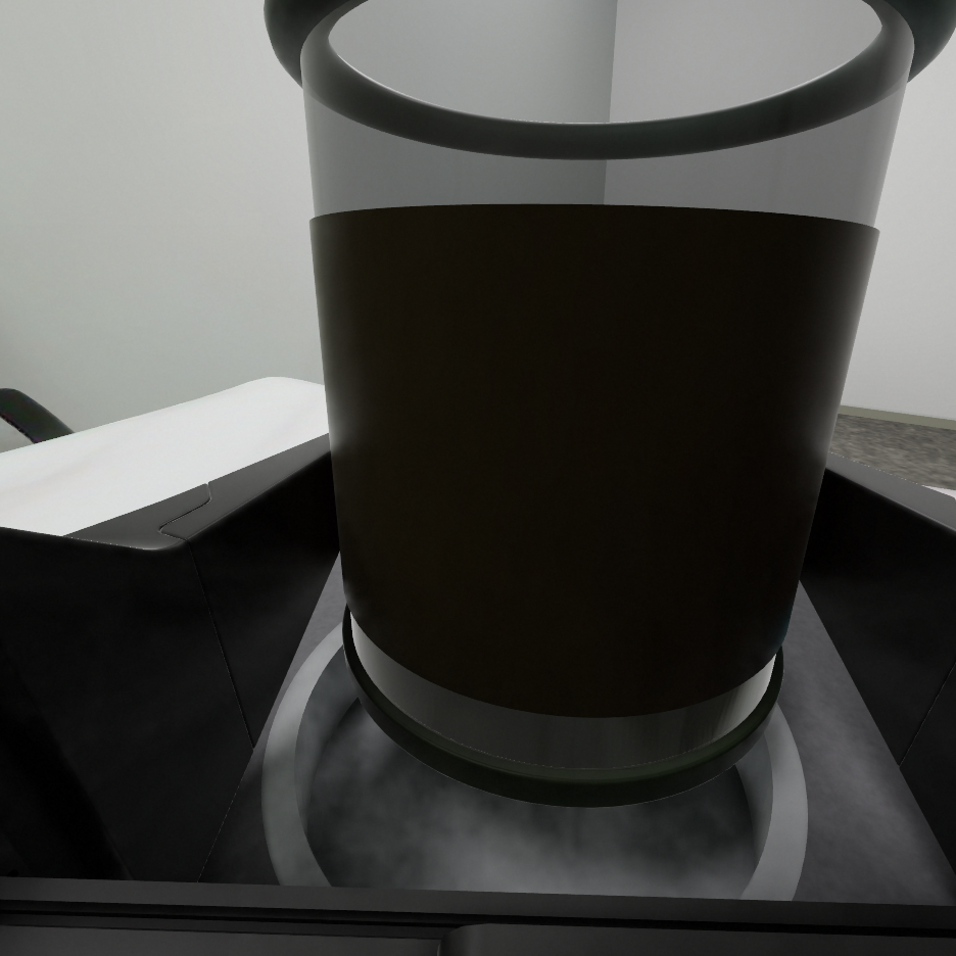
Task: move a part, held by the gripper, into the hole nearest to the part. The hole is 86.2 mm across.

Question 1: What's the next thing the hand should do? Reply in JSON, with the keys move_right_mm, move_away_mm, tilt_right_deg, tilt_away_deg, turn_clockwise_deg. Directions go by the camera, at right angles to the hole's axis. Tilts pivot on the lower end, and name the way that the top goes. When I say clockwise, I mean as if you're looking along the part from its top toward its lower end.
{"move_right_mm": -4.3, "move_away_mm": -10.8, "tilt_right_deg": 0, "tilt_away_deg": -4, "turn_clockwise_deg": 0}
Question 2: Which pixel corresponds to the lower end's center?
(555, 615)
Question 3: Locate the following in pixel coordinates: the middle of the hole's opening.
(530, 698)
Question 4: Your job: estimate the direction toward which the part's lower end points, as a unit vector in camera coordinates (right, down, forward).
[-0.03, 0.96, 0.29]
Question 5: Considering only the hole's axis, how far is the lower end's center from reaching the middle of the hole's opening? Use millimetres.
11.4 mm
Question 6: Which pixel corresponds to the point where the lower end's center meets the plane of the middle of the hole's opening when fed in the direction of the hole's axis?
(553, 658)
